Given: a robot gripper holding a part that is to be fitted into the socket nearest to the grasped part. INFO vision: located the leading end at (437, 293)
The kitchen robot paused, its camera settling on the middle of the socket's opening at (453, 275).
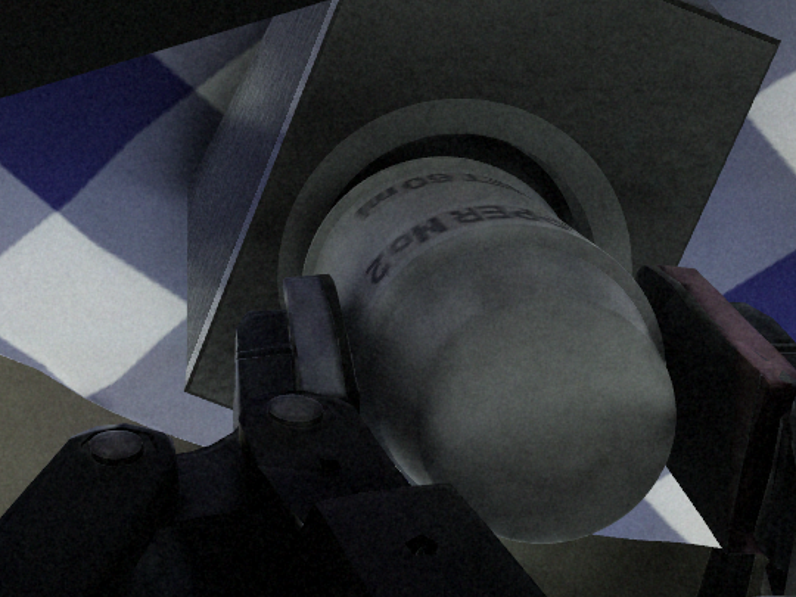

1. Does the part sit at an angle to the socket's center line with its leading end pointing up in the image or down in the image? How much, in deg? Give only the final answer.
0 deg
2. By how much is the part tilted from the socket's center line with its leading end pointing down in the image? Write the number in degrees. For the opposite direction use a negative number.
0
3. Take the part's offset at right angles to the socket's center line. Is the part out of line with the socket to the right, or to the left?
left
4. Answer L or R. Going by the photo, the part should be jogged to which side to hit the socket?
R
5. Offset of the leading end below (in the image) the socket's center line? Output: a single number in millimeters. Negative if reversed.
2.8
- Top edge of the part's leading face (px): (442, 156)
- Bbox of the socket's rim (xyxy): [312, 134, 595, 411]
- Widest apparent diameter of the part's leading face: 277 px
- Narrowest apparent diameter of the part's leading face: 265 px
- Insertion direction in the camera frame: [0.03, -0.16, 0.99]
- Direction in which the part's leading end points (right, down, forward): [0.02, -0.17, 0.99]
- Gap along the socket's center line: 1.2 mm
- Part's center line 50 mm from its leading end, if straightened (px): (506, 374)
